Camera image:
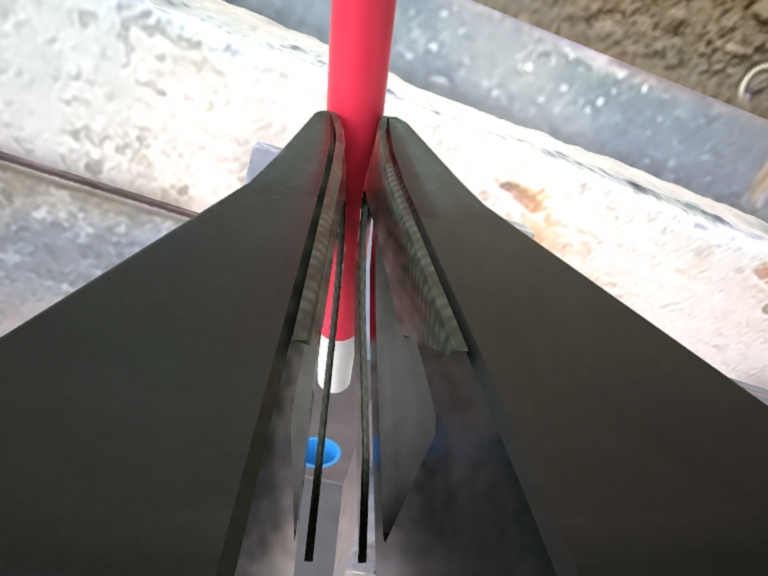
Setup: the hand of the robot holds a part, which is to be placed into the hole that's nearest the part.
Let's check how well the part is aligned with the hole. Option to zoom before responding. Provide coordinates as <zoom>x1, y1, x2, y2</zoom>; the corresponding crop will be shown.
<zoom>200, 240, 440, 480</zoom>
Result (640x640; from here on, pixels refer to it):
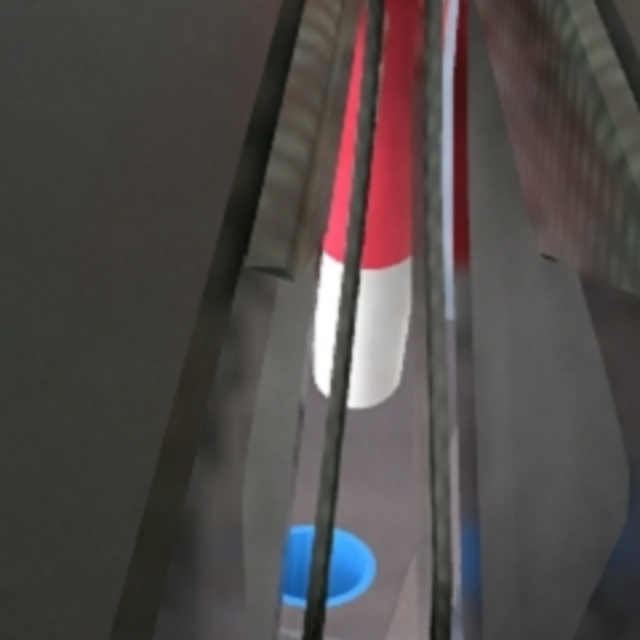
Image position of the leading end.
(356, 378)
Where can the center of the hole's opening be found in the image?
(313, 564)
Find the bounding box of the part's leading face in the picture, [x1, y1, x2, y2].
[313, 344, 399, 414]
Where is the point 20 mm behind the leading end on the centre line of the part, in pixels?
(368, 230)
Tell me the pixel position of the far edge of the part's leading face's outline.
(359, 344)
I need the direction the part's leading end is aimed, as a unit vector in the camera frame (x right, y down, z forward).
[-0.11, 0.72, 0.68]
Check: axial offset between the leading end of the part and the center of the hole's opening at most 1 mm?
no
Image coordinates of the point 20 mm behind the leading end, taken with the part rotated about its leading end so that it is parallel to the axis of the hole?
(374, 179)
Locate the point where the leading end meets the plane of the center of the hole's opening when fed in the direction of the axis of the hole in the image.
(341, 548)
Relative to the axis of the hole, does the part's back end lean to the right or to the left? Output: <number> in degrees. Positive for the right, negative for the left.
-1
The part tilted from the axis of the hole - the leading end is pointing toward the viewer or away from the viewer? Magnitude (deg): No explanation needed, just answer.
21° away
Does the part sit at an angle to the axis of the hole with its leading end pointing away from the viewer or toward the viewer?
away
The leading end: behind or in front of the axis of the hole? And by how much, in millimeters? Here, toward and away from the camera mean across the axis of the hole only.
2.6 mm behind
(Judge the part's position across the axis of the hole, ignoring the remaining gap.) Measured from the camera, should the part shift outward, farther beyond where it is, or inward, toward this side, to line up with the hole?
Inward
